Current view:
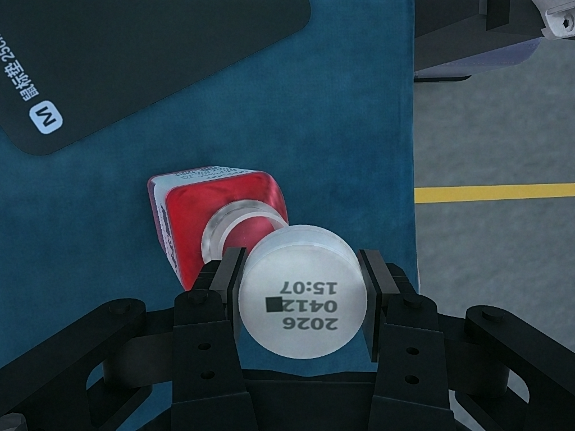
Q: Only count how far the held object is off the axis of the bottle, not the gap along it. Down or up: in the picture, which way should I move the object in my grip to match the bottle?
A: up
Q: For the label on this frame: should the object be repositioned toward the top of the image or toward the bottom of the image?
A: Top
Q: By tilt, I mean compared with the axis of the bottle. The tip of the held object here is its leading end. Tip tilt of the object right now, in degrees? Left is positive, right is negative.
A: -22°
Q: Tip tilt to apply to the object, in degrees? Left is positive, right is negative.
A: +22°
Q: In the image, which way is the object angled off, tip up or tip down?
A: Tip up
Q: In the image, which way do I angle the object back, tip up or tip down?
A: Tip down
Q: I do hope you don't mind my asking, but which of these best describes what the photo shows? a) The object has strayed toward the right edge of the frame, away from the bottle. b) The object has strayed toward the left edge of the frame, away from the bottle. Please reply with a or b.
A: a
